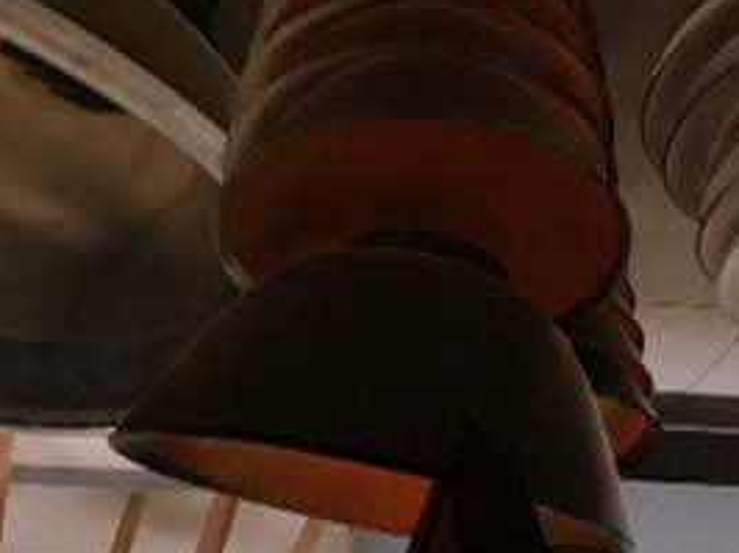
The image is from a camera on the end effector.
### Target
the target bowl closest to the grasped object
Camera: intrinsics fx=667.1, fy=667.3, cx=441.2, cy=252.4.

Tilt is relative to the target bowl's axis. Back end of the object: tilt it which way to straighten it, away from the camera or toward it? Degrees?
Toward the camera, 6°
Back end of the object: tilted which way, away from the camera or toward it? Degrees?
Away from the camera, 6°
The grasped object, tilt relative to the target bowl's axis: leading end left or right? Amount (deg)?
10 degrees right
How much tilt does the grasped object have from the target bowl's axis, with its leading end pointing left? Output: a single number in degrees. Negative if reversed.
-10
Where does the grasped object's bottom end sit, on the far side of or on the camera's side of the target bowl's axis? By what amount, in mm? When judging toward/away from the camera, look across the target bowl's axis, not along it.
5 mm to the camera's side
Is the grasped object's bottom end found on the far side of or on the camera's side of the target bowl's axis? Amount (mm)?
5 mm to the camera's side
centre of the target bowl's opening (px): (422, 263)
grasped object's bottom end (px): (427, 274)
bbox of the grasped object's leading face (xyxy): [342, 226, 513, 313]
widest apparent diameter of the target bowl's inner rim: 401 px
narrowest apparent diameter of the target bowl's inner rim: 234 px
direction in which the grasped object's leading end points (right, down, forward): [0.19, -0.85, 0.49]
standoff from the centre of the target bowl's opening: 8 mm
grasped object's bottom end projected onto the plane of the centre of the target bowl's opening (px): (427, 253)
